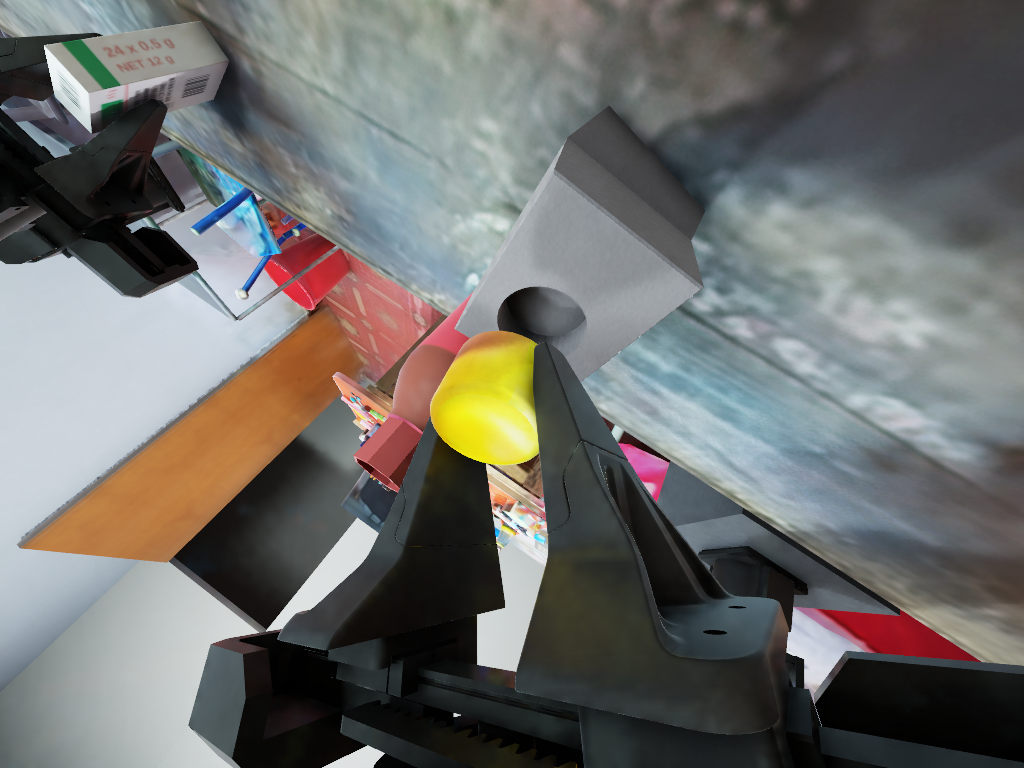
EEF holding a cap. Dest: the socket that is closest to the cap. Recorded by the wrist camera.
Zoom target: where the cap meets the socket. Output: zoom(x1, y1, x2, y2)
zoom(360, 280, 600, 520)
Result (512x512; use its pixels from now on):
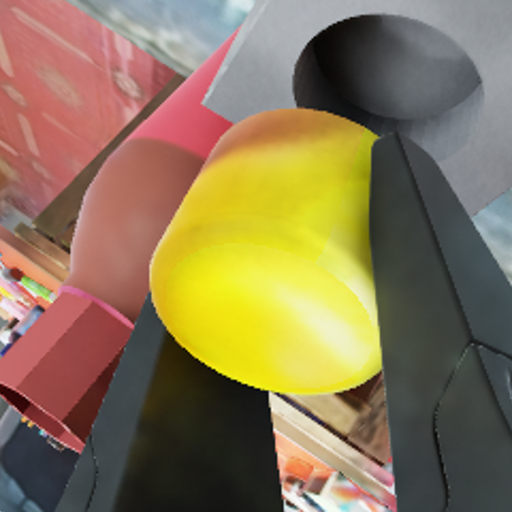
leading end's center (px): [315, 194]
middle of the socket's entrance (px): [386, 99]
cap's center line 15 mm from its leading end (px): [290, 261]
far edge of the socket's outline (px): [365, 165]
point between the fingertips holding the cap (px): [294, 195]
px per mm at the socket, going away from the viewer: 4.4
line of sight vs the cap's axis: 42°
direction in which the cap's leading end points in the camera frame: [0.22, -0.66, 0.72]

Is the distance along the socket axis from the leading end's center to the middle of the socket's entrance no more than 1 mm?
no
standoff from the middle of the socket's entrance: 28.2 mm
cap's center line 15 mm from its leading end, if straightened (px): [291, 268]
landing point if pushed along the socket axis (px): [349, 84]

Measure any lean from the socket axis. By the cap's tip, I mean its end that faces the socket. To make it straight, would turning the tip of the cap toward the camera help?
Yes

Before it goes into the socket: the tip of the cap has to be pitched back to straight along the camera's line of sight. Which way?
Toward the lens

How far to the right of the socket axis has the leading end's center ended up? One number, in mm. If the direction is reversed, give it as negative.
-7.0

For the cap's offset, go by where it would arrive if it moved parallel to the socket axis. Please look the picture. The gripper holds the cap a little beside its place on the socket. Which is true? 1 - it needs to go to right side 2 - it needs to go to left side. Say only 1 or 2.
1

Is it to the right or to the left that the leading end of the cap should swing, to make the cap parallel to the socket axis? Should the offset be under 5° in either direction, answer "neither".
neither
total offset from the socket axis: 7.1 mm
